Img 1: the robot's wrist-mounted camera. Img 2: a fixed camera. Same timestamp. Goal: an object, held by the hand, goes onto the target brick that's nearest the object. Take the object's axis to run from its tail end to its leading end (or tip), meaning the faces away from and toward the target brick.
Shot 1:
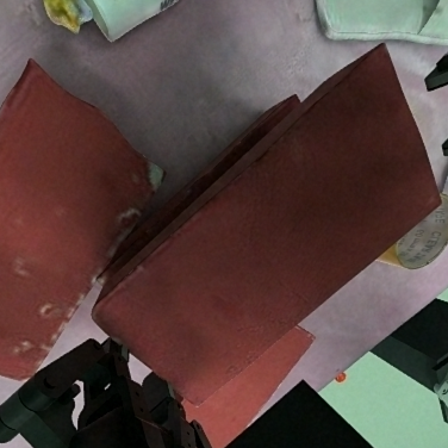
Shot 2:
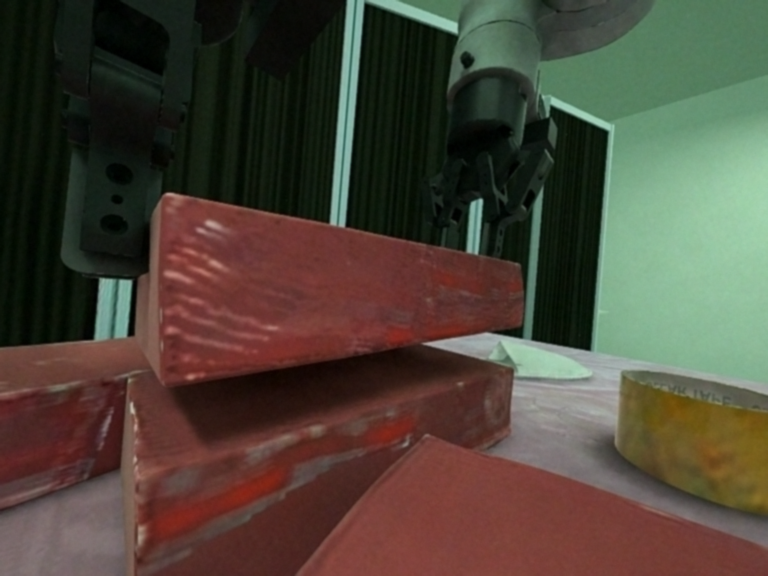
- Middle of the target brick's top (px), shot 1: [229, 237]
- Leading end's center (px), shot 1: [246, 243]
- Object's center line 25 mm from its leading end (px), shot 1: [259, 248]
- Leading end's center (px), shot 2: [368, 332]
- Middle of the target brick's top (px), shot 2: [357, 367]
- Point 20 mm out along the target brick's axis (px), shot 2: [359, 338]
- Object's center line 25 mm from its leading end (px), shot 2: [369, 295]
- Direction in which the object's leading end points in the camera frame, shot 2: [-0.01, 1.00, -0.02]
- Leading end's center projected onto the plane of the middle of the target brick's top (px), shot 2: [365, 368]
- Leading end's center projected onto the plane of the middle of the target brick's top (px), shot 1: [234, 238]

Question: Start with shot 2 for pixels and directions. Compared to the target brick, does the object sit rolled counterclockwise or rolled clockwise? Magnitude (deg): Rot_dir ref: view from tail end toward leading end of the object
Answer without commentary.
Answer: Counterclockwise, 1 deg

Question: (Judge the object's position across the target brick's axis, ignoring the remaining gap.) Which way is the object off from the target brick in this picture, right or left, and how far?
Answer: Right, 5.7 mm

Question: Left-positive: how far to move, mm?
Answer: 5.7 mm

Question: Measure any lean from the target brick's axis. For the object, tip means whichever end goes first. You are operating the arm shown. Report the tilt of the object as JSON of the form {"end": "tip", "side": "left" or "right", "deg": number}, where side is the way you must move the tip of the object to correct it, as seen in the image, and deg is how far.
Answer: {"end": "tip", "side": "left", "deg": 4}

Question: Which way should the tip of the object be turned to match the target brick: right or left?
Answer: Left

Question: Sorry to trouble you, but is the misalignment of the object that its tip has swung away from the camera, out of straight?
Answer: No

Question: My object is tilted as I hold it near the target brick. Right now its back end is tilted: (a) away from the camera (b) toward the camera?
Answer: a
